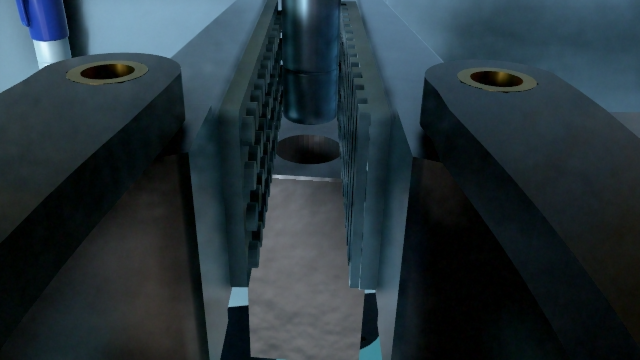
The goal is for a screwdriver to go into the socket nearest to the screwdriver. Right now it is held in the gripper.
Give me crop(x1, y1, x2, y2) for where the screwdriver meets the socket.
crop(240, 50, 430, 240)
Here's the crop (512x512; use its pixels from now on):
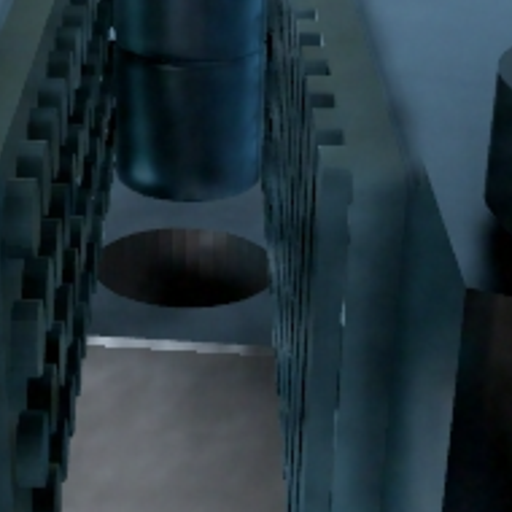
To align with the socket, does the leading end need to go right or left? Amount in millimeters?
0.1 mm left
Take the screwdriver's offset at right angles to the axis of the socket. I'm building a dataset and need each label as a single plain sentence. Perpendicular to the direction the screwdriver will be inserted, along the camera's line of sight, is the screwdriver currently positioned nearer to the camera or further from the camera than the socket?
It is positioned further from the camera.
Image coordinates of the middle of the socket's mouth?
(185, 265)
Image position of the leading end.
(188, 174)
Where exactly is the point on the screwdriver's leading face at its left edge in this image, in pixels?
(115, 173)
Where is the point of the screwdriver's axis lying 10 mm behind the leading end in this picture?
(190, 44)
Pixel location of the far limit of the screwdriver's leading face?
(189, 148)
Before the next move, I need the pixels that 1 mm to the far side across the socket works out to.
5.8
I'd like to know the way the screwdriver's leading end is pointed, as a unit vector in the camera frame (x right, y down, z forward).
[-0.02, 0.87, 0.49]
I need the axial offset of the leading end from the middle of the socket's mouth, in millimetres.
6.0
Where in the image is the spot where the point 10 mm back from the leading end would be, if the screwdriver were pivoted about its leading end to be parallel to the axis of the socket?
(191, 44)
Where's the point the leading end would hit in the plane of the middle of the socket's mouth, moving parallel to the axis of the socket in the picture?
(187, 247)
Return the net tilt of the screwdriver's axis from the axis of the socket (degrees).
0.6
